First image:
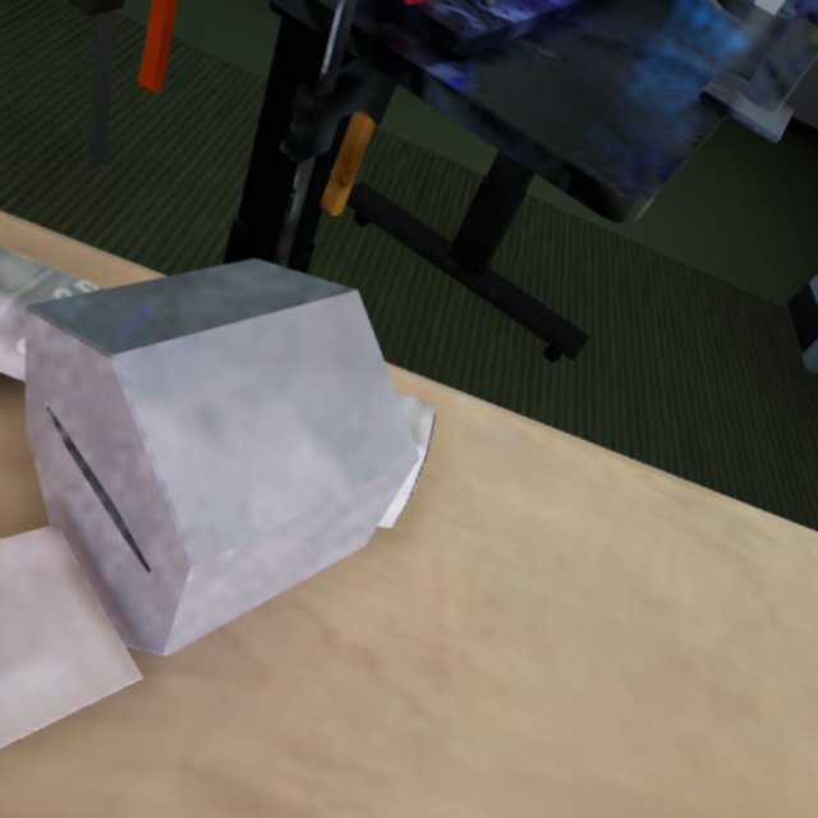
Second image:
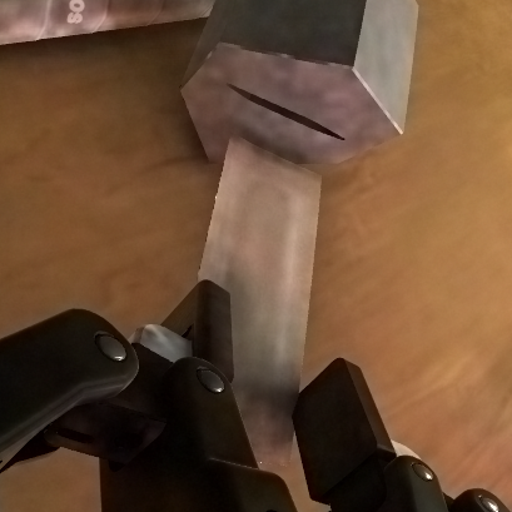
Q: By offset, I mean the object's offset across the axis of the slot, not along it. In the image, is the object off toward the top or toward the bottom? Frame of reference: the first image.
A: Bottom
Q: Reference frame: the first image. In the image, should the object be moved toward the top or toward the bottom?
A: Top
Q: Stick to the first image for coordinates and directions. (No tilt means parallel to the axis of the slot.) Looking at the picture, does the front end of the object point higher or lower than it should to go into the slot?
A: lower
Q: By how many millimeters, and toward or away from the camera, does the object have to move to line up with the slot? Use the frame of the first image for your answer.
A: 17.2 mm toward the camera.
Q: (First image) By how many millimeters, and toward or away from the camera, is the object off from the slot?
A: 17.2 mm away from the camera.
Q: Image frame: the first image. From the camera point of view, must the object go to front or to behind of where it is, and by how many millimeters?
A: To front, 17.2 mm
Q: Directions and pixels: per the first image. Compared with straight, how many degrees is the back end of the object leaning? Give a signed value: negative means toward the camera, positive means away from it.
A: -12°
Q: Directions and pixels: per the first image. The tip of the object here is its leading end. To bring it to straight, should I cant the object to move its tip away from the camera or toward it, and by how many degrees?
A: Tip toward the camera, 12°
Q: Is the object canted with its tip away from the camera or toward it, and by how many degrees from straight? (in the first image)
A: Tip away from the camera, 12°
